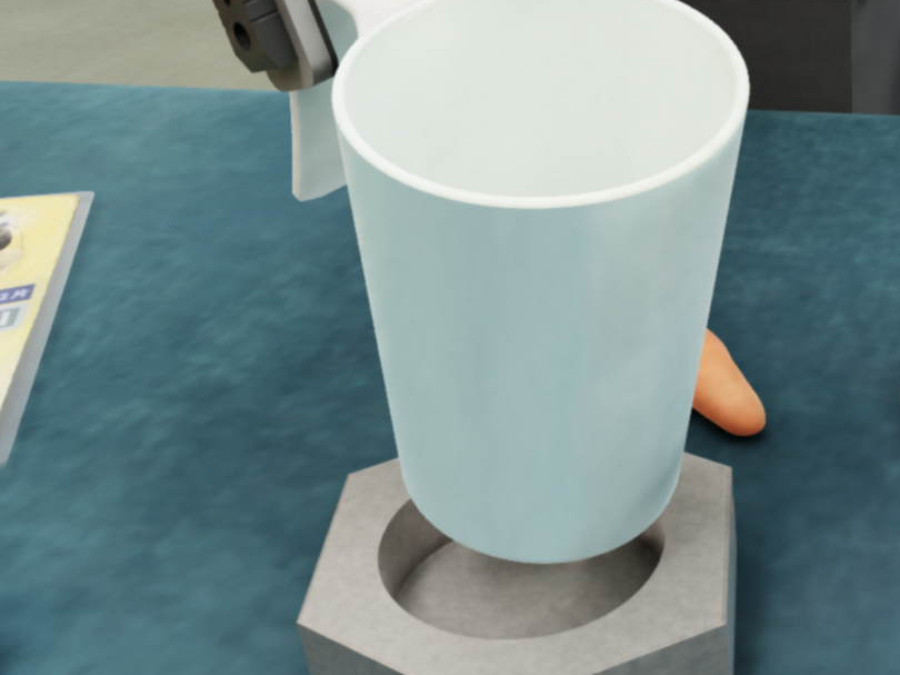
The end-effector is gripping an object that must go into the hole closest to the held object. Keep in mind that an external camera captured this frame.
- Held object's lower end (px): (539, 462)
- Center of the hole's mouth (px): (520, 540)
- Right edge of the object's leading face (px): (676, 451)
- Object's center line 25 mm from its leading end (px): (539, 384)
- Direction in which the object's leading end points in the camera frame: [0.06, 0.72, 0.69]
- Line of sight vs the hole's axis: 51°
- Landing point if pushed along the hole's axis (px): (548, 523)
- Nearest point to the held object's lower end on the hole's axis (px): (510, 479)
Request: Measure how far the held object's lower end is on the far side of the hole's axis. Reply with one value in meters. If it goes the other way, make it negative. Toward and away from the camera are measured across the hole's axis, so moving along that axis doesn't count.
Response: +0.0050
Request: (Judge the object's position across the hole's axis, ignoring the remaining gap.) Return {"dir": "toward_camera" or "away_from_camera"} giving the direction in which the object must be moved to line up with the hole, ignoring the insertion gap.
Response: {"dir": "toward_camera"}
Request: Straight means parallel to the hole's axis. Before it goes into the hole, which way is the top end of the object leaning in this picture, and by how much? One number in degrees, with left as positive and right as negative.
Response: -5°
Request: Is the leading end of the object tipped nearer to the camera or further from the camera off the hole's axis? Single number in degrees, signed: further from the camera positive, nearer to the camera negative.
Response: +11
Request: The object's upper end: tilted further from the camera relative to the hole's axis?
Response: No
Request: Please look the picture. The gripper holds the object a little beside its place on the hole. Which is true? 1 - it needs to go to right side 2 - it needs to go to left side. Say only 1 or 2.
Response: 2
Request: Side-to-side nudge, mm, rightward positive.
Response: -7.3 mm
